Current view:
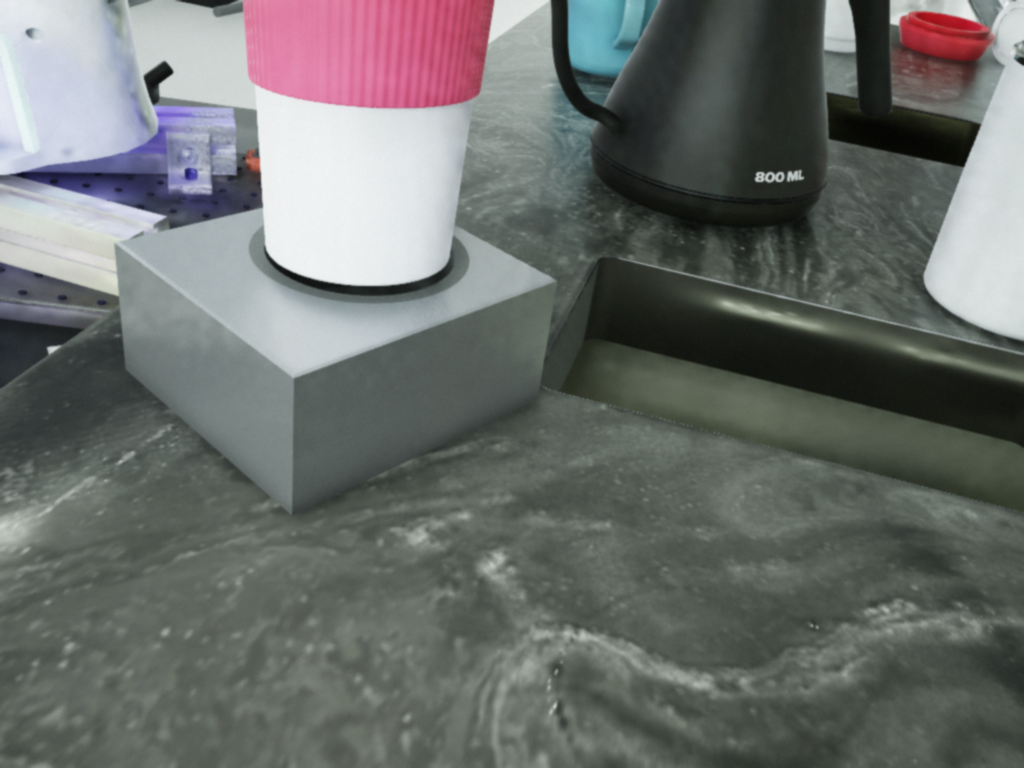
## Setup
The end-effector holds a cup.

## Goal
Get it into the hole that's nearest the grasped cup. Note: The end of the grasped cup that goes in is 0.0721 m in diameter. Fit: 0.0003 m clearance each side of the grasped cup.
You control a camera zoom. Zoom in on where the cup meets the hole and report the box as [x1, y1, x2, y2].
[140, 0, 570, 430]
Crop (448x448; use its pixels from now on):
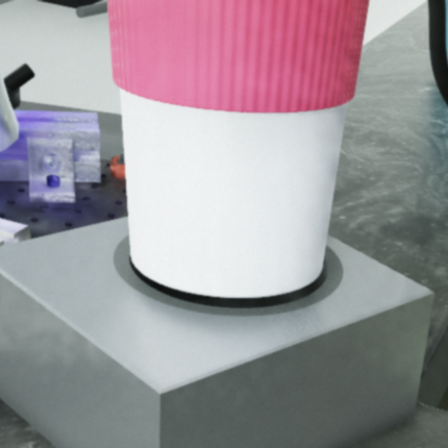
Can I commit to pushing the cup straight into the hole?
Not yet. Swing the cup's tail end 5° nearer to the camera, pivoting on its lower end. Shift the cup 1 mm to the right and 9 mm further from the camera. Then push it straight in.
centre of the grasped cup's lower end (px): (227, 262)
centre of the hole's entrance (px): (230, 261)
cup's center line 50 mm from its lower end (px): (233, 124)
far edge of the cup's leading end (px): (229, 231)
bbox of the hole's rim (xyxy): [129, 220, 328, 308]
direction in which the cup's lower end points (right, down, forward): [-0.11, 0.88, 0.46]
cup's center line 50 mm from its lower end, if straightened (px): (234, 128)
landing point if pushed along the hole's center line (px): (227, 272)
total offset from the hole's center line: 9 mm
